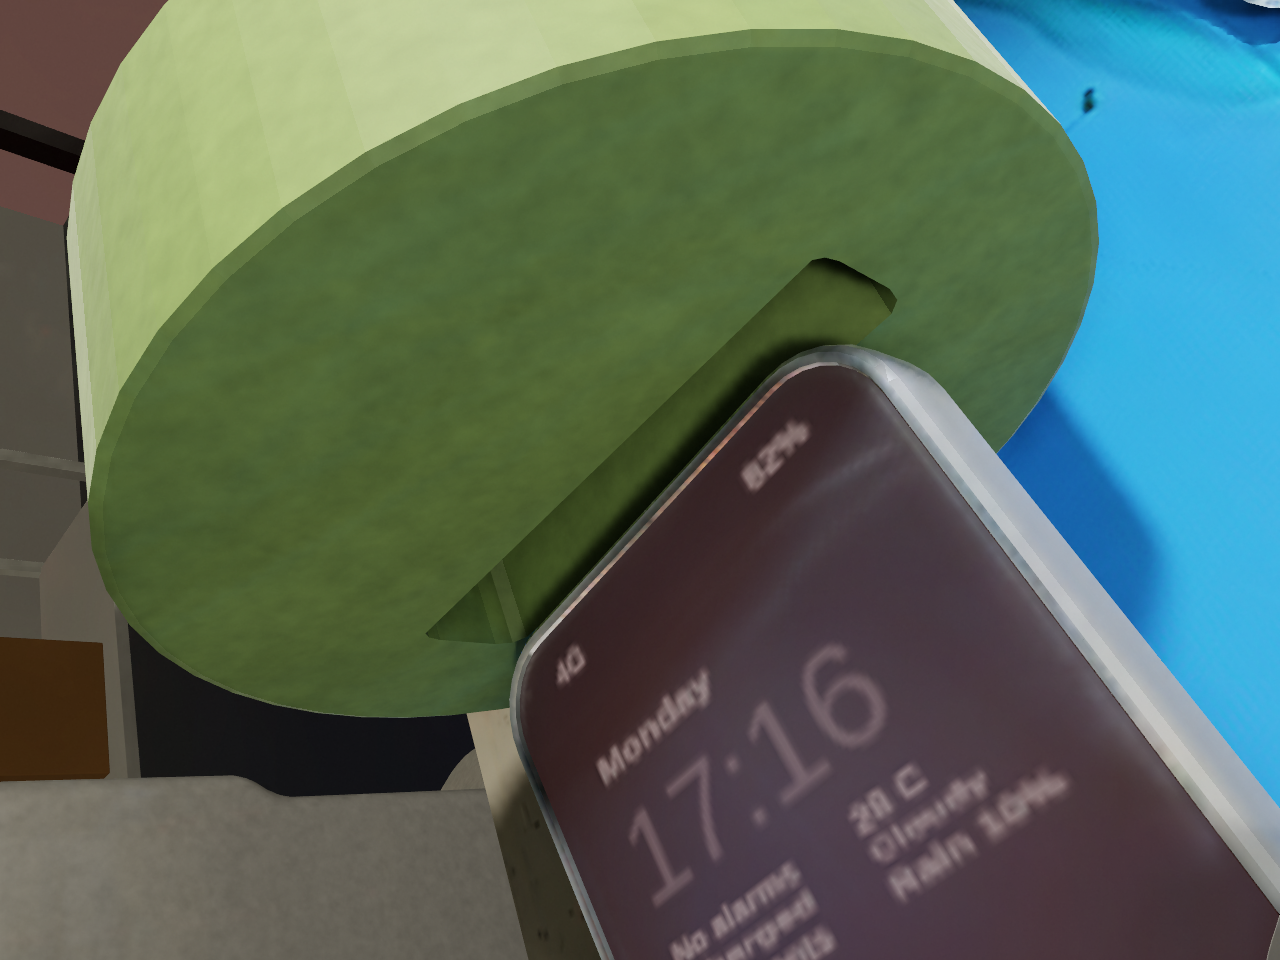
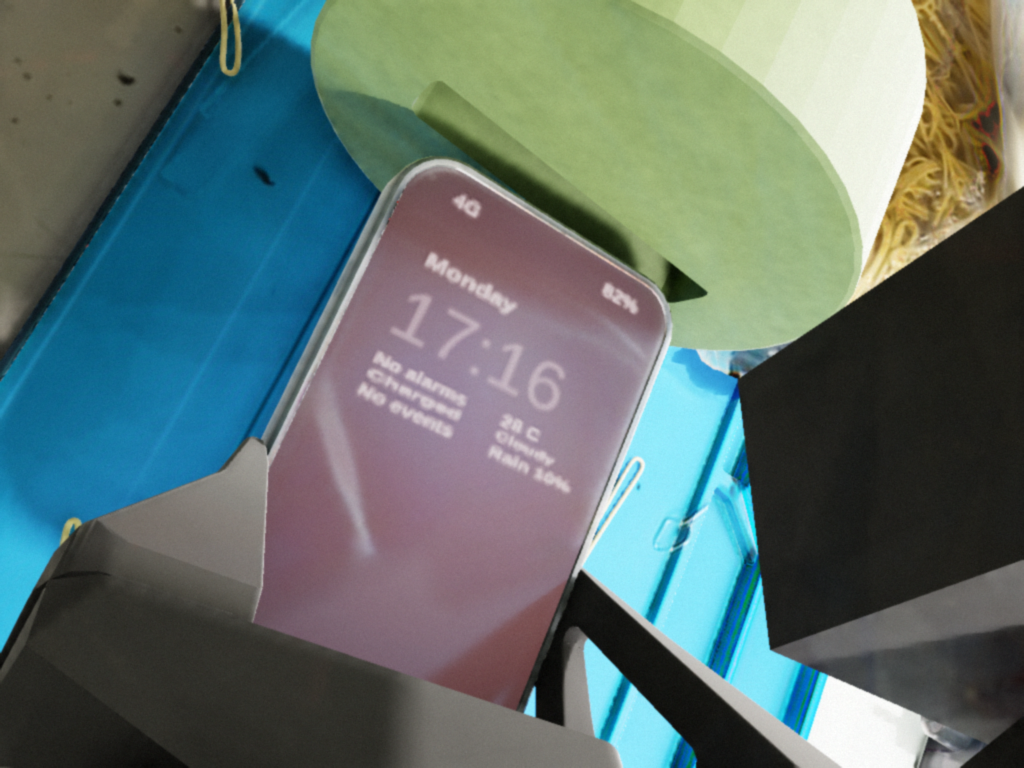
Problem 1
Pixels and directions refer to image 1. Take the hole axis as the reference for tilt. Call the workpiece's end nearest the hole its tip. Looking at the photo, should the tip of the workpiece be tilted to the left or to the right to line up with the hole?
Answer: To the right.
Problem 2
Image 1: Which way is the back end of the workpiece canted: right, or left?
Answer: It's canted right.
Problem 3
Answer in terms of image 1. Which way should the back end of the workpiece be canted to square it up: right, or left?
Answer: It should be canted left.
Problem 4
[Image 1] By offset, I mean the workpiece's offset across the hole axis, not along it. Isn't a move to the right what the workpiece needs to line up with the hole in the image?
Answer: No
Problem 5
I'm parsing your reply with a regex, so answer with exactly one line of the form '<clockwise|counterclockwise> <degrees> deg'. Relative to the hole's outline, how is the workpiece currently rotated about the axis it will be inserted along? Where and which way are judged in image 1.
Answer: counterclockwise 2 deg
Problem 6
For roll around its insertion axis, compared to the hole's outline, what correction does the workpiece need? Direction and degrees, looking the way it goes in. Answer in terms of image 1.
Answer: Clockwise 2°
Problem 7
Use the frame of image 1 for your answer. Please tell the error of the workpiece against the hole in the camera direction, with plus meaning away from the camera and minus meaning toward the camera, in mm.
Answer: +1.4 mm
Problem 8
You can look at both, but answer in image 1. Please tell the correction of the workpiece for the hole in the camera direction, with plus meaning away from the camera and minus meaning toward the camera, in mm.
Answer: -1.4 mm
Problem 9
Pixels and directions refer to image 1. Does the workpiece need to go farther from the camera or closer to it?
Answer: Closer to the camera, by 1.4 mm.
